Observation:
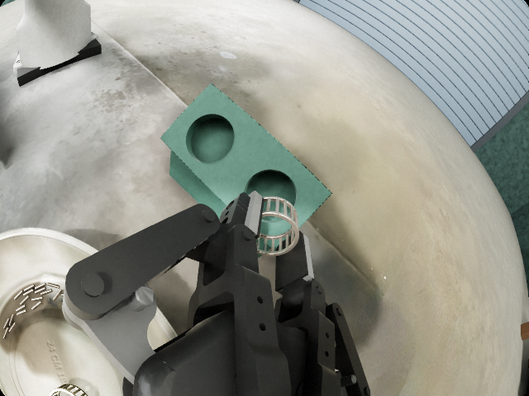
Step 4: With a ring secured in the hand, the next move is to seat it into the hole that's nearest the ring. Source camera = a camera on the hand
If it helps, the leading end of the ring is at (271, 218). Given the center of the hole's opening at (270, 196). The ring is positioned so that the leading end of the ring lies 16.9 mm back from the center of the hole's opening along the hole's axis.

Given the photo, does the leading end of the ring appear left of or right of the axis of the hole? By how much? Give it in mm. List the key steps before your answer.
Leading end at (271, 218), hole at (270, 196)
Gap along the axis ≈ 16.9 mm
Pushed straight in, it lands at (272, 215)
Its miss has a component of 1.8 px right
Scale that way ≈ 1.4 px/mm
Offset = 1.8 / 1.4 = 1.3 mm
=> Right, 1.3 mm
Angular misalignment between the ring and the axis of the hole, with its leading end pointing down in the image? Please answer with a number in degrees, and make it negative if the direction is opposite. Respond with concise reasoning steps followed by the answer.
Leading end at (271, 218)
10 mm back along its center line: (270, 227)
If it were straight, that would be at (271, 220)
The difference has a component of 7.9 px down in the image
At about 1.64 px/mm, that's 7.9 / 1.64 = 4.8 mm
Its tail end leans asin(4.8 / 10) = 29° that way, so its leading end points up in the image
=> -29
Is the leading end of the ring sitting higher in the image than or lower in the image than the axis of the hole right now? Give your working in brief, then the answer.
Leading end at (271, 218), hole at (270, 196)
Gap along the axis ≈ 16.9 mm
Pushed straight in, it lands at (272, 215)
Its miss has a component of 18.9 px down in the image
Scale that way ≈ 1.4 px/mm
Offset = 18.9 / 1.4 = 13.5 mm
=> Lower
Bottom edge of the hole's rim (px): (270, 222)
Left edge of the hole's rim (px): (243, 196)
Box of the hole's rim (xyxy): [243, 169, 297, 222]
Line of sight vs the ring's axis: 36°
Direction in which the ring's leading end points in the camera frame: [0.07, -0.51, 0.85]
